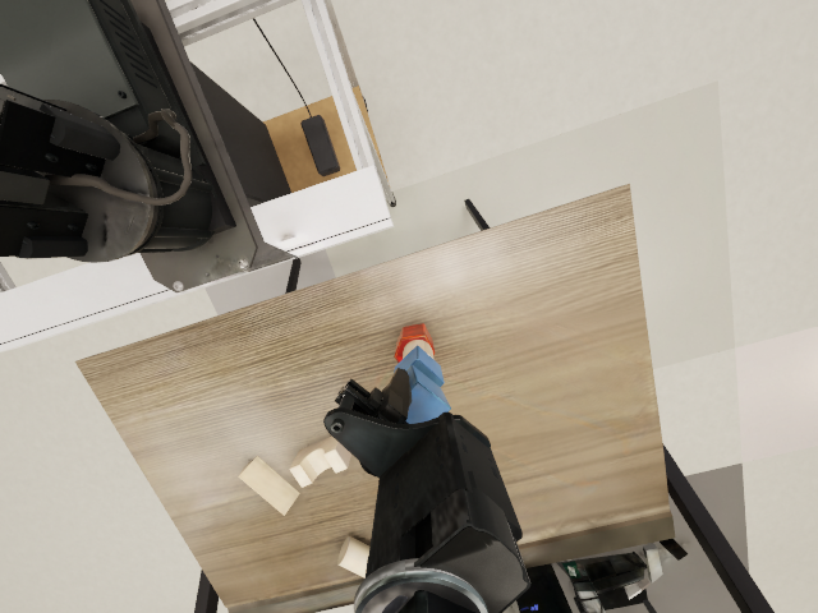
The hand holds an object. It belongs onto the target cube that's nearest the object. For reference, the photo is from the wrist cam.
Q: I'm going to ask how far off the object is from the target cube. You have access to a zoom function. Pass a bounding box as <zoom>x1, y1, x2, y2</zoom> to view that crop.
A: <zoom>340, 340, 470, 470</zoom>
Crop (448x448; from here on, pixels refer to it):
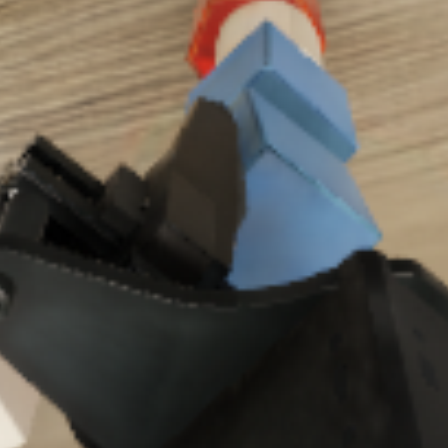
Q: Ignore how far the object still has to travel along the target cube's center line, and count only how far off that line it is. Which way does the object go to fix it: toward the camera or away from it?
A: Toward the camera, 3 mm.
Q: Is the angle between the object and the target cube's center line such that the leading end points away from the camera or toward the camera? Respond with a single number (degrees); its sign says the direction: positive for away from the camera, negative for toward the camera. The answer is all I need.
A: 3
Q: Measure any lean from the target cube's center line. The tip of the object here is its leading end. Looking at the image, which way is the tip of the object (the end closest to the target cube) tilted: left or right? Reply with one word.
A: left
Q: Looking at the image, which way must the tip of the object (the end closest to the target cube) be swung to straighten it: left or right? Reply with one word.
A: right
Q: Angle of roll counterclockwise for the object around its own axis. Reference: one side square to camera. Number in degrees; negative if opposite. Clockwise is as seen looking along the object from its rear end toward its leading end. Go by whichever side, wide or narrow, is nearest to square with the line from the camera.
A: 33
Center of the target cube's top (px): x=268, y=152
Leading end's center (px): x=251, y=177
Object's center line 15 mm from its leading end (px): x=262, y=213
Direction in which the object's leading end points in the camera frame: [-0.12, -0.16, 0.98]
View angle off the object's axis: 28°
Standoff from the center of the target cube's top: 6 mm
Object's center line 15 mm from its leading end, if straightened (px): x=251, y=217
